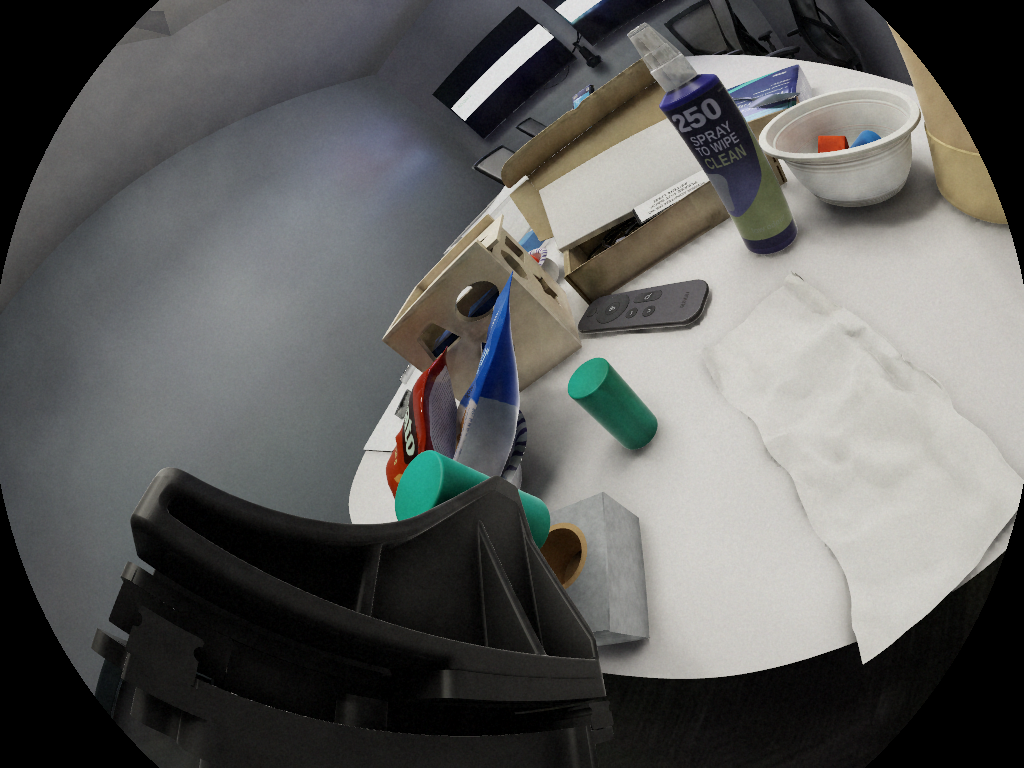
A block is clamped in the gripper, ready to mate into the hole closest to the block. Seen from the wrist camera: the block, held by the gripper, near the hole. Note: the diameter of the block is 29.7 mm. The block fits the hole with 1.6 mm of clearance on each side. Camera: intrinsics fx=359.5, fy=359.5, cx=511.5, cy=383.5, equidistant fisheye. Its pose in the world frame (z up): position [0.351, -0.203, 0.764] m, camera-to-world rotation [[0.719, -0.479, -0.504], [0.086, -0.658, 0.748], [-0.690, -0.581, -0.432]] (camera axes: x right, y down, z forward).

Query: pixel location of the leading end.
(525, 527)
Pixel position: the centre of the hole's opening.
(554, 558)
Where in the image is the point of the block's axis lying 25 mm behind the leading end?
(485, 514)
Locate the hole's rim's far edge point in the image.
(534, 547)
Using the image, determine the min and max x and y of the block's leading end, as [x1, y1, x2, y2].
[501, 496, 551, 558]
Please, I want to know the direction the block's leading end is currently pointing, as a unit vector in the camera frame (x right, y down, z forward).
[0.66, 0.47, 0.58]
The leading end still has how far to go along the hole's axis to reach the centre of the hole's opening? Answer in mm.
27.2 mm
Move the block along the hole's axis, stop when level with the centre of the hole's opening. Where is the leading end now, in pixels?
(561, 545)
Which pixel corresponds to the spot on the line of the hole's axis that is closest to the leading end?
(517, 540)
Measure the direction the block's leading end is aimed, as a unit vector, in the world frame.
[-0.04, 0.18, -0.98]
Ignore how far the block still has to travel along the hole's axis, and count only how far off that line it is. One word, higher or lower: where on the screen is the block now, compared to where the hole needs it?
higher
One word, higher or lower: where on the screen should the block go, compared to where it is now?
lower
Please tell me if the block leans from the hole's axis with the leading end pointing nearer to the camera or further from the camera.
further
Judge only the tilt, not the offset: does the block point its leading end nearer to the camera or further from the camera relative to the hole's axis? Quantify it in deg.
7.6 degrees further
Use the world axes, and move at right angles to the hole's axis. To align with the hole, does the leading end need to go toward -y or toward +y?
-y
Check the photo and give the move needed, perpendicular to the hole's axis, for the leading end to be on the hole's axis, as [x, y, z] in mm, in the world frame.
[-4.3, -5.7, 0.0]
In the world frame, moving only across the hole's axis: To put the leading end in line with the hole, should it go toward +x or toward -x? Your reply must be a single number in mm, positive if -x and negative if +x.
4.3
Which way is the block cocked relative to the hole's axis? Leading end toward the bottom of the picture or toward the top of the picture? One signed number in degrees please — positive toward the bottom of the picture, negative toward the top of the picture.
-7.2
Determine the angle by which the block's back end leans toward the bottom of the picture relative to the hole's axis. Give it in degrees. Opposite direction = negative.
7.2
